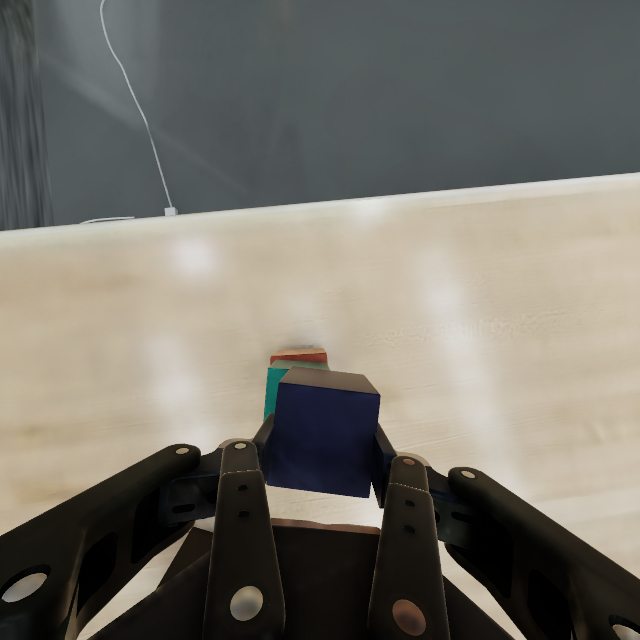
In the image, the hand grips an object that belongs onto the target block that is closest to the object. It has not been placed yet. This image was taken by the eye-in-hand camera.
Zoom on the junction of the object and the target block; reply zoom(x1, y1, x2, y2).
zoom(180, 290, 410, 520)
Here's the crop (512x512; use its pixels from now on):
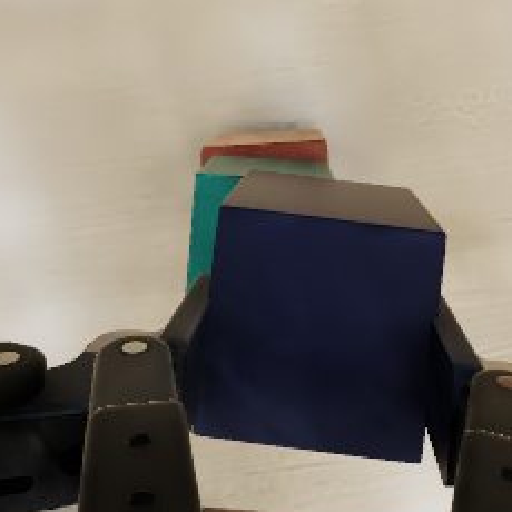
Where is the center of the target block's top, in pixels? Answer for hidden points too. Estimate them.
(263, 250)
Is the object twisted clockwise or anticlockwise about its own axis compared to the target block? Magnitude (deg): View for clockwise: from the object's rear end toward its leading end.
clockwise, 3 deg
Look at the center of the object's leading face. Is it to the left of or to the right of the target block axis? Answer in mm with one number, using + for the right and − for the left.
16.8
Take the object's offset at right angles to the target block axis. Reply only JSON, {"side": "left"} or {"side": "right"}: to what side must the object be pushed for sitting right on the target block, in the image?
{"side": "left"}
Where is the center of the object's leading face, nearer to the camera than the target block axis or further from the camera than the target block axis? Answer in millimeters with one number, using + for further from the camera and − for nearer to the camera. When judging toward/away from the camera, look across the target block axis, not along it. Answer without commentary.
2.6
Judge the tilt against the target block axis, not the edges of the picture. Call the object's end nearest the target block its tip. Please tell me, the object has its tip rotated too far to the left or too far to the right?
Too far to the right.
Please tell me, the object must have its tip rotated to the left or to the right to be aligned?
To the left.
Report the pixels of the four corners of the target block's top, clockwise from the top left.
(193, 172), (343, 181), (333, 327), (182, 319)
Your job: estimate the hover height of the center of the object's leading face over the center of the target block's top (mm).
4.0 mm
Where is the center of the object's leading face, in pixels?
(319, 259)
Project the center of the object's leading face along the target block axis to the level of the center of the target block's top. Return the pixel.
(318, 255)
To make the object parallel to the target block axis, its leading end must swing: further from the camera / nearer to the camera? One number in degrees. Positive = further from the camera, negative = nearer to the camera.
0
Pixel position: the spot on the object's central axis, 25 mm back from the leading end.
(320, 290)
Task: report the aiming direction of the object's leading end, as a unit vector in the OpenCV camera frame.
[0.01, 0.03, 1.00]
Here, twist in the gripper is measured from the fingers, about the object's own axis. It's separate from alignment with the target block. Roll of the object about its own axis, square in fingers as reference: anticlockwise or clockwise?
clockwise
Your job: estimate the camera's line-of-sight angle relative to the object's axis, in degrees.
17 deg
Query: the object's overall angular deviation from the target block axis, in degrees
3 deg
